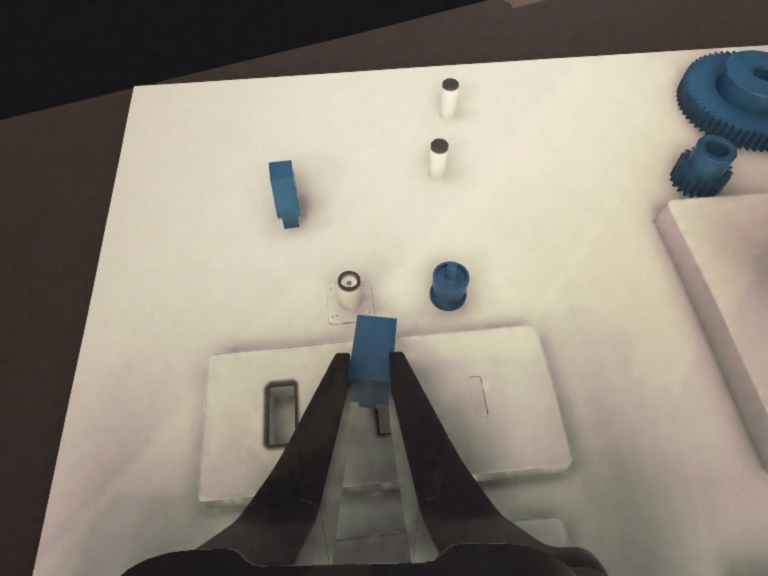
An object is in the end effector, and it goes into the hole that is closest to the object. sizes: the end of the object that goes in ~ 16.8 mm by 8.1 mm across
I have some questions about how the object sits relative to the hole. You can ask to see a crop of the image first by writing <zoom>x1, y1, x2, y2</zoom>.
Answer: <zoom>300, 320, 470, 490</zoom>
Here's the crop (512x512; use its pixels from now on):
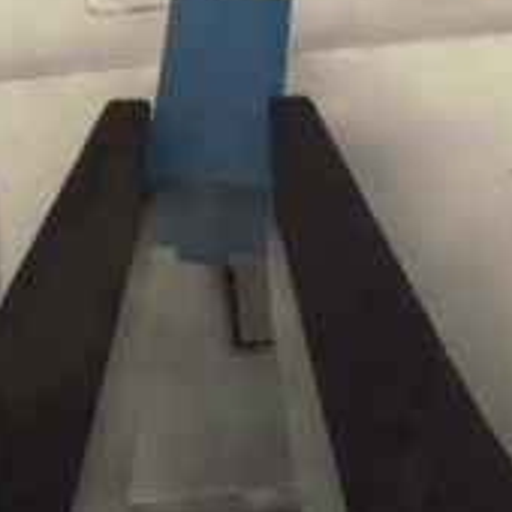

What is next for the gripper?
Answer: Twist the object 12.0 degrees anticlockwise, as seen from its rear end. Shift the object 7 mm to the right and 5 mm toward the viewer. Then guide it straight in.

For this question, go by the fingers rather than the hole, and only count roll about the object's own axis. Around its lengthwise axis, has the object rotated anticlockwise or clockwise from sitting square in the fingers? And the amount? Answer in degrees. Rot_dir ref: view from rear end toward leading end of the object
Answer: Clockwise, 7.1 degrees
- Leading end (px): (221, 193)
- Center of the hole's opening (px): (283, 248)
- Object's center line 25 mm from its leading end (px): (220, 87)
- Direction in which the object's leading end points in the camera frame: [-0.01, 0.55, 0.83]
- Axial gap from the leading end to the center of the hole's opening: 4 mm
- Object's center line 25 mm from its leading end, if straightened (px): (217, 93)
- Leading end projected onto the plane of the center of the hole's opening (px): (222, 208)
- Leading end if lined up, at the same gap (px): (283, 234)
